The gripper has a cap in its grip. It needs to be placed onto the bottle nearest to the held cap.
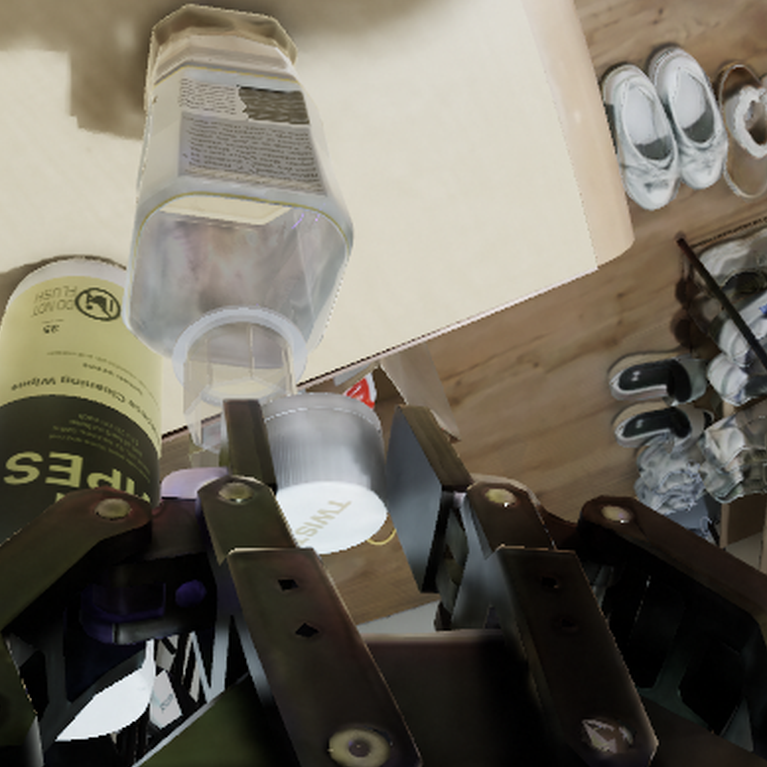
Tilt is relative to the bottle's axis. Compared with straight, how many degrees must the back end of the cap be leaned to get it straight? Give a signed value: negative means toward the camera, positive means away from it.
-7°

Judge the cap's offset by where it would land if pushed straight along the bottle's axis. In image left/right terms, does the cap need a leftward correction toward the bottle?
Yes
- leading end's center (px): [308, 437]
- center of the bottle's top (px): [243, 420]
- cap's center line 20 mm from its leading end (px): [317, 515]
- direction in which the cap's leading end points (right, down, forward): [0.00, -0.73, 0.68]
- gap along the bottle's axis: 6.0 mm
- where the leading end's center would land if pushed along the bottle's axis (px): [306, 418]
